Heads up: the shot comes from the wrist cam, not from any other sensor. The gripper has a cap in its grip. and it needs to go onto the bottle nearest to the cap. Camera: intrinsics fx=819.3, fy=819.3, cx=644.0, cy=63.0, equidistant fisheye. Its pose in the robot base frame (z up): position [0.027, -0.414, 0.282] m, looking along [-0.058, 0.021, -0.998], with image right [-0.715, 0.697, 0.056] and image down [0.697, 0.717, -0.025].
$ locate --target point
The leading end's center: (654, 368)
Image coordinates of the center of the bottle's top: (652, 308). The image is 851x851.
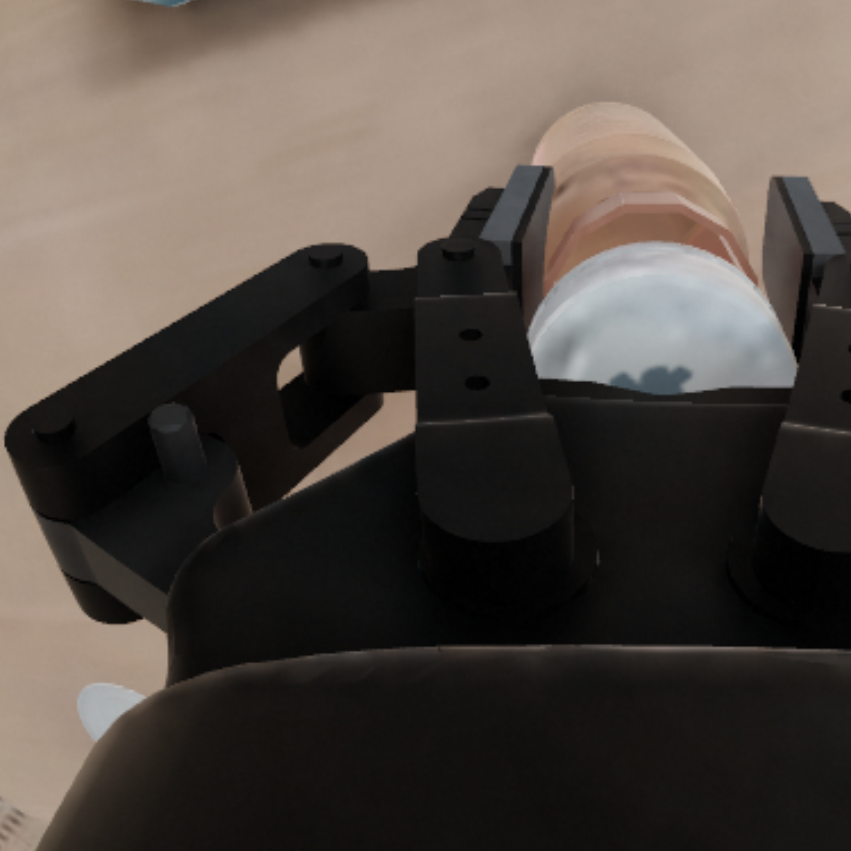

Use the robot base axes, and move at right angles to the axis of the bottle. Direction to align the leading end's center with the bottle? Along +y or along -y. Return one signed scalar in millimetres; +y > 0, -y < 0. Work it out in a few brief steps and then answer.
Move right ≈ 1.6 mm, along [-0.84, 0.54, 0.00]
Move to the far side ≈ -8.4 mm, along [0.54, 0.84, 0.00]
y: 1.6 × 0.54 + -8.4 × 0.84 = -6.2 mm
=> -6.2
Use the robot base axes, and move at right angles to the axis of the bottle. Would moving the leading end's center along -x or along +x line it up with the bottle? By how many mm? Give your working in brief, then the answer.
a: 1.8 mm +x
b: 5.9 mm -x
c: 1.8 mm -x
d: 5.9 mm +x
Move right ≈ 1.6 mm, along [-0.84, 0.54, 0.00]
Move to the far side ≈ -8.4 mm, along [0.54, 0.84, 0.00]
x: 1.6 × -0.84 + -8.4 × 0.54 = -5.9 mm
=> b
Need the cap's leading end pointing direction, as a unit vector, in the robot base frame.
[-0.01, 0.05, -1.00]
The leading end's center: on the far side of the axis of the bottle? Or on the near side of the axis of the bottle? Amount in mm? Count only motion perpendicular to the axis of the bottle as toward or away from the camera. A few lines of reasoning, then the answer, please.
Leading end at (654, 368), bottle at (652, 308)
Gap along the axis ≈ 4.8 mm
Pushed straight on, it lands at (652, 358)
Its miss has a component of 49.0 px to the far side
Scale that way ≈ 5.85 px/mm
Offset = 49.0 / 5.85 = 8.4 mm
=> 8.4 mm to the far side
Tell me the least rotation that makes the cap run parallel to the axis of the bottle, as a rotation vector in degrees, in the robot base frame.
[-3, -1, 0]
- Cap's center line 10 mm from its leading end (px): (656, 389)
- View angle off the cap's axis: 18°
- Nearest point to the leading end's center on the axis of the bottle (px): (654, 316)
